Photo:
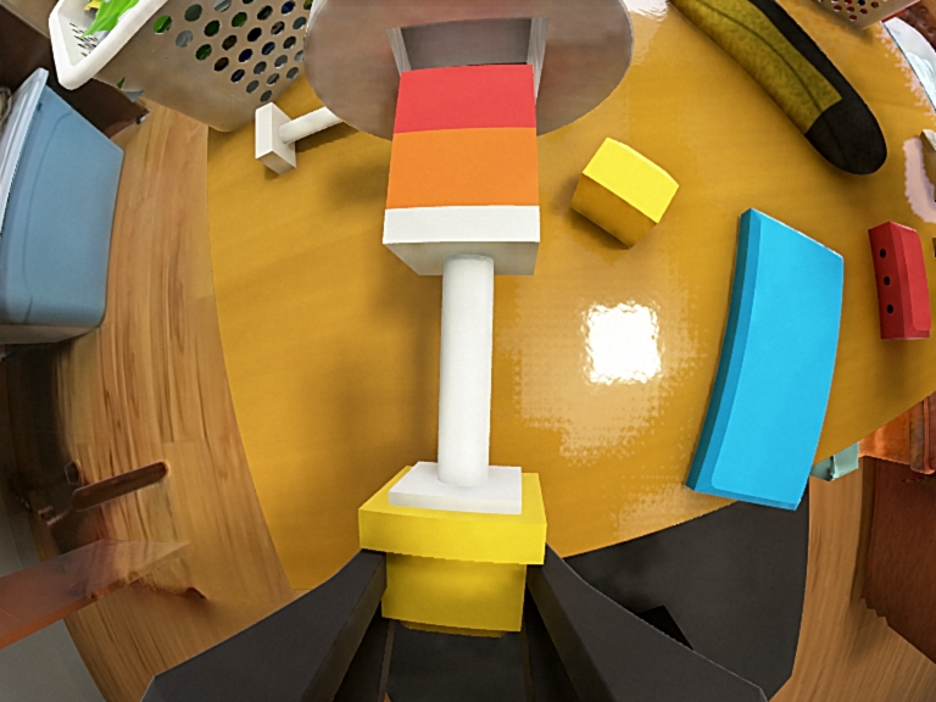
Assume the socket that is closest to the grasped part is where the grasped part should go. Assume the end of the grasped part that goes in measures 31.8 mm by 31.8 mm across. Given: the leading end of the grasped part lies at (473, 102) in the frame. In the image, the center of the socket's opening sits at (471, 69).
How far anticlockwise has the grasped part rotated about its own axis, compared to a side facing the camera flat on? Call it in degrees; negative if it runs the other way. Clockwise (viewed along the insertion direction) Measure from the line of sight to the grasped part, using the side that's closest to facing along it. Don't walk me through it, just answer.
7

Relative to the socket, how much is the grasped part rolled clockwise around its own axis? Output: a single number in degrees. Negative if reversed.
-4

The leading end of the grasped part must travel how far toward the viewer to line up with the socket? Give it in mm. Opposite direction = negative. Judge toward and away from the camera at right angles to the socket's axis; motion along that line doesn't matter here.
8.2

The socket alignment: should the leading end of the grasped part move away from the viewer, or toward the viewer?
toward

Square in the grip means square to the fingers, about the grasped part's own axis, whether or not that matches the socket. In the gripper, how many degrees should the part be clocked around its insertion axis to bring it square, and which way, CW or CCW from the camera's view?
8° CW

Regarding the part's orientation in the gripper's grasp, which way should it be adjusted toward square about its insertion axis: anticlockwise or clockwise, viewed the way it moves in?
Clockwise

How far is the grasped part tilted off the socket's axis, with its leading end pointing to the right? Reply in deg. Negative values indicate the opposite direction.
6

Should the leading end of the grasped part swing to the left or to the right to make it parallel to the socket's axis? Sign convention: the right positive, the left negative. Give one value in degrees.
-6

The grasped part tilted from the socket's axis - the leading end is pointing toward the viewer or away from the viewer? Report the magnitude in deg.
1° toward

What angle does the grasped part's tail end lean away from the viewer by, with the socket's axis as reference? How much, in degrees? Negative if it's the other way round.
1
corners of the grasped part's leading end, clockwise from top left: (401, 71), (532, 64), (530, 131), (427, 134)
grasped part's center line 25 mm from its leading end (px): (470, 181)
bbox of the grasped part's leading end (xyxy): [401, 64, 532, 134]
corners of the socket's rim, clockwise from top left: (385, 29), (550, 17), (535, 106), (411, 115)
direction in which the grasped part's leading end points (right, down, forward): [0.03, -1.00, 0.03]
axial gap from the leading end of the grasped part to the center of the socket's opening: 5.3 mm
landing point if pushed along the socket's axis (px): (471, 88)
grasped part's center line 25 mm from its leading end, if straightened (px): (480, 180)
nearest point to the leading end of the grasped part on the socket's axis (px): (472, 84)
